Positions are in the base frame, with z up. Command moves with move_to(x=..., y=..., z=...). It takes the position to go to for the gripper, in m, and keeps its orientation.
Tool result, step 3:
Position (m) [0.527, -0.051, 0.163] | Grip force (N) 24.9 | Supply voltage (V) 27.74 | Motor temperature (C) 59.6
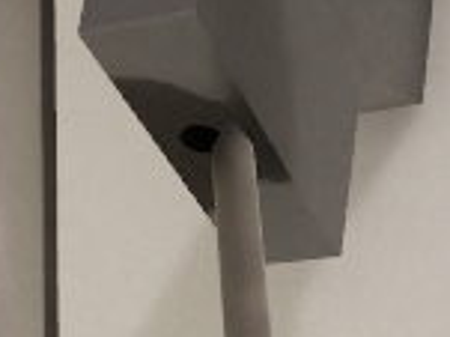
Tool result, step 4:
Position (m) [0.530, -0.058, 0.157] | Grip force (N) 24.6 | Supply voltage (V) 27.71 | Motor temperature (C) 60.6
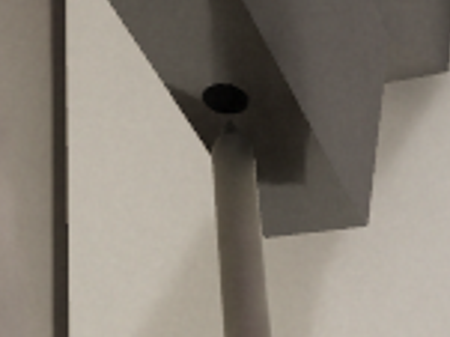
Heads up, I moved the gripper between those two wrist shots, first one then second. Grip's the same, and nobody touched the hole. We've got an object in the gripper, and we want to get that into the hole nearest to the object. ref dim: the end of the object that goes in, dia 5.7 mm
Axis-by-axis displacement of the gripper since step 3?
[0.003, -0.007, -0.006]
